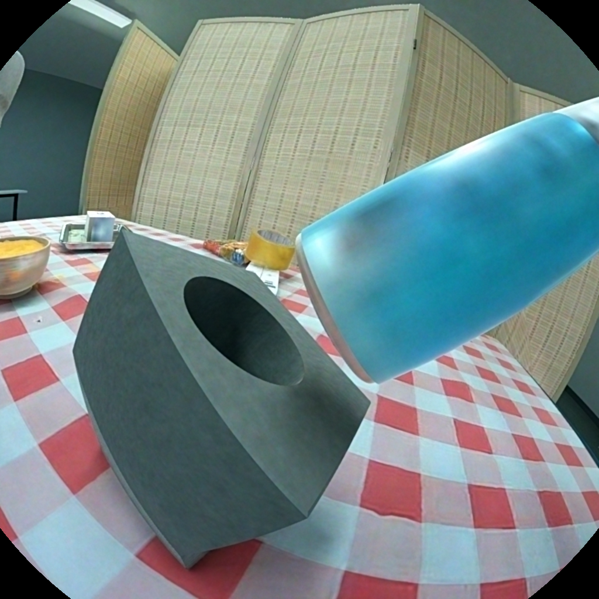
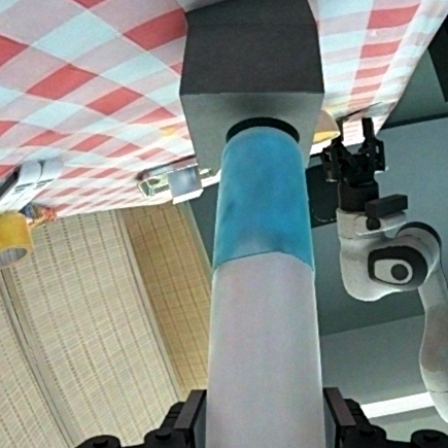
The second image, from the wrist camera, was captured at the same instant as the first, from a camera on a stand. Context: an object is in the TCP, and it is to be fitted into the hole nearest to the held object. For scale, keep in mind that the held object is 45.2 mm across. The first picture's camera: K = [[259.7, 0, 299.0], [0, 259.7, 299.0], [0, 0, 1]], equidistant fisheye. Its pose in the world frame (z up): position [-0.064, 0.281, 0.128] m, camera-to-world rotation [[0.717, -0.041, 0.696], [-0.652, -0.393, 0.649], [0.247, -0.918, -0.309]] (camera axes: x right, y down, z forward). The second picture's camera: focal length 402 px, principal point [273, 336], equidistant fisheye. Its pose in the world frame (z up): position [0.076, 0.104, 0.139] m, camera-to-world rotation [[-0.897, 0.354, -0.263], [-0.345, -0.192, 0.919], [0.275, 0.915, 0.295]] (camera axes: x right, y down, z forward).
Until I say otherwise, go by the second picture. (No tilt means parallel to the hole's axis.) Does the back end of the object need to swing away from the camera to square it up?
Yes
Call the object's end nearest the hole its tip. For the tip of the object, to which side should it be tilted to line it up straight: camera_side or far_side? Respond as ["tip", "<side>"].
["tip", "camera_side"]
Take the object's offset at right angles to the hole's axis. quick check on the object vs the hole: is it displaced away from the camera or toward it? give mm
toward the camera, 16 mm
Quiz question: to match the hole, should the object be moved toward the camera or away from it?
Away from it
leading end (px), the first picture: [334, 309]
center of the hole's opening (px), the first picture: [248, 325]
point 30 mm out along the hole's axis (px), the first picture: [314, 251]
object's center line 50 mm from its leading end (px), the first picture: [492, 226]
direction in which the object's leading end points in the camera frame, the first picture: [-0.84, 0.44, 0.30]
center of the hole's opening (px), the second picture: [262, 138]
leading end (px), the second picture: [262, 155]
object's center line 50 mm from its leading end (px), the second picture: [262, 220]
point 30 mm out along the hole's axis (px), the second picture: [262, 180]
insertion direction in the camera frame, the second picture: [-0.02, -1.00, 0.10]
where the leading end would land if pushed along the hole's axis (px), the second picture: [261, 124]
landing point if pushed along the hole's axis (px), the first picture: [280, 363]
